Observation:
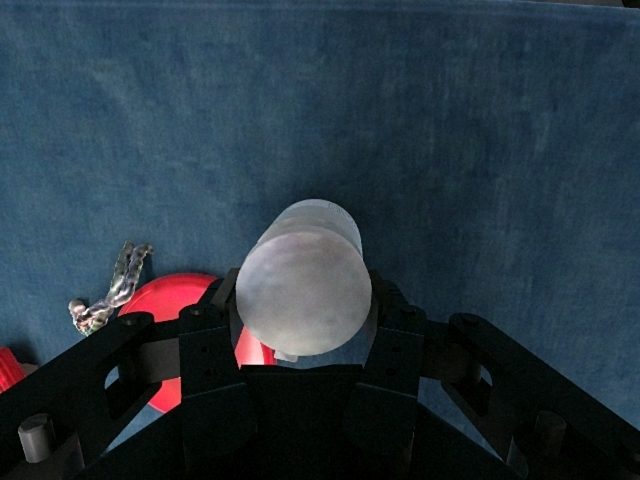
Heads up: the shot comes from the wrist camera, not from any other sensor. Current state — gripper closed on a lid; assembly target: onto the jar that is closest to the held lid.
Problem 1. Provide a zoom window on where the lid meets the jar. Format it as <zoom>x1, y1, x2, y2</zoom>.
<zoom>190, 170, 420, 400</zoom>
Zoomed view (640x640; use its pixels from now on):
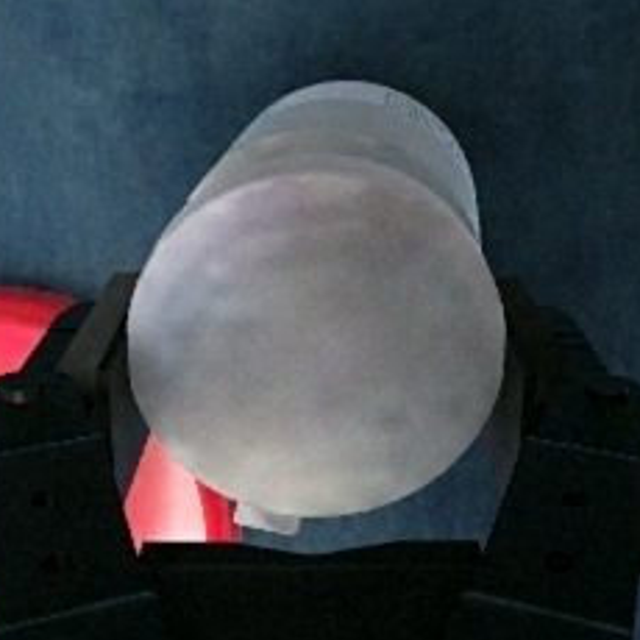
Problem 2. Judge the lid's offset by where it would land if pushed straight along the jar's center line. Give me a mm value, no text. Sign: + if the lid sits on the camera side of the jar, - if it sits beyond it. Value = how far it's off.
-3.6
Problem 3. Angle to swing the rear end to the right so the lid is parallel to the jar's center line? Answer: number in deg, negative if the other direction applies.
-6
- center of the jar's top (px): (324, 283)
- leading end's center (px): (317, 324)
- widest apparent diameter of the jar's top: 319 px
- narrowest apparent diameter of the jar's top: 294 px
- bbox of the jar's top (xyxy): [167, 127, 485, 426]
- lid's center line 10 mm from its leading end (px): (317, 355)
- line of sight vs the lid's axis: 25°
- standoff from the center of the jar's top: 6.7 mm
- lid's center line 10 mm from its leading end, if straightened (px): (309, 354)
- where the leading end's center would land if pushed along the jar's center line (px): (323, 306)
